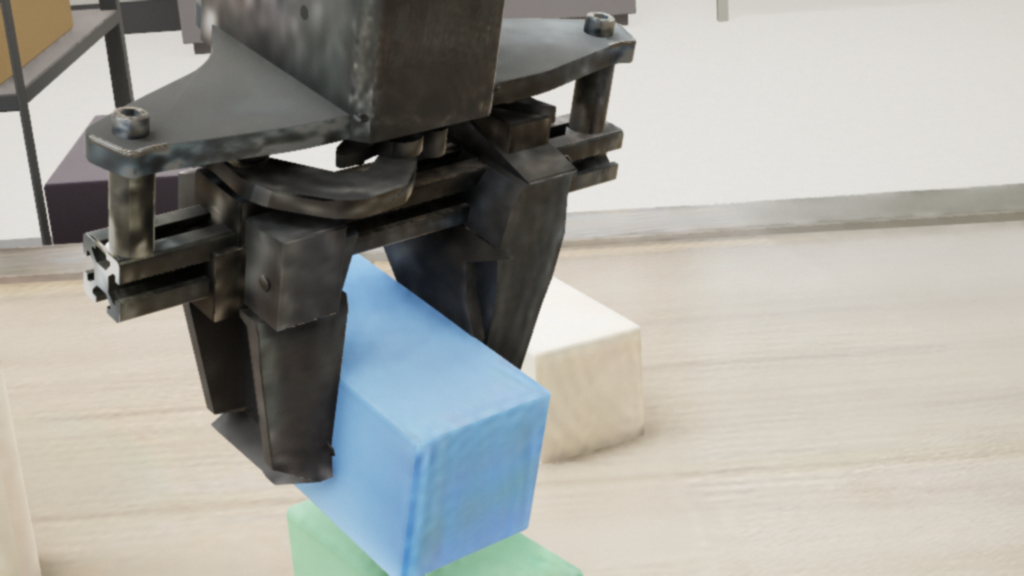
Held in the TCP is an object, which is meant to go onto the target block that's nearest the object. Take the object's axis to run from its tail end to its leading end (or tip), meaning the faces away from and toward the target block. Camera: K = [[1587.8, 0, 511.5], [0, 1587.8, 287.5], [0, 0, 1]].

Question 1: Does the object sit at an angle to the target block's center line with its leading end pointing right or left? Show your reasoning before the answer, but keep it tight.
Leading end at x=364, y=466
20 mm back along its center line: x=374, y=373
If it were straight, that would be at x=354, y=363
The difference has a component of 19.3 px right
At about 5.81 px/mm, that's 19.3 / 5.81 = 3.3 mm
Its tail end leans asin(3.3 / 20) = 9° that way, so its leading end points left
Answer: left
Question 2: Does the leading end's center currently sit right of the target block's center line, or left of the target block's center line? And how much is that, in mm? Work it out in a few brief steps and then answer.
Leading end at x=364, y=466, target block at x=426, y=536
Gap along the axis ≈ 16.4 mm
Pushed straight on, it lands at x=373, y=547
Its miss has a component of 53.7 px left
Scale that way ≈ 5.5 px/mm
Offset = 53.7 / 5.5 = 9.8 mm
Answer: left, 9.8 mm
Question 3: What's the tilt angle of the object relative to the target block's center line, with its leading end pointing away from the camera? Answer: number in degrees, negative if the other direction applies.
11
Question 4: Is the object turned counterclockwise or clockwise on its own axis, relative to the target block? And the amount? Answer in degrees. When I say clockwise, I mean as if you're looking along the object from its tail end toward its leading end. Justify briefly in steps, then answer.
Across its leading end, its midline runs from x=298, y=492 to x=427, y=442
Matched to the target block, that would run from x=294, y=488 to x=431, y=446
So it's rolled about 5° counterclockwise
Answer: counterclockwise, 5°
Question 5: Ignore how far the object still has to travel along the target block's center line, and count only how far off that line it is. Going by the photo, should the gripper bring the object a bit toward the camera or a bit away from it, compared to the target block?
A bit away from the camera, 2.1 mm.
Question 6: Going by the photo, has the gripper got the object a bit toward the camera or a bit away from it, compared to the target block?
A bit toward the camera, 2.1 mm.
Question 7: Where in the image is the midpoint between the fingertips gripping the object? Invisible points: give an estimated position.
x=361, y=420
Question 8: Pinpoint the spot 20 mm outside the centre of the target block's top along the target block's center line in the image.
x=417, y=437
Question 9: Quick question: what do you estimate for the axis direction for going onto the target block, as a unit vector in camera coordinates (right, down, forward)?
[0.06, 0.94, 0.34]
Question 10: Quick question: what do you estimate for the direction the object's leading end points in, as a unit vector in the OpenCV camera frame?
[-0.13, 0.86, 0.50]
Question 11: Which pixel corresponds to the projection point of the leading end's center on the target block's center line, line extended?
x=418, y=455
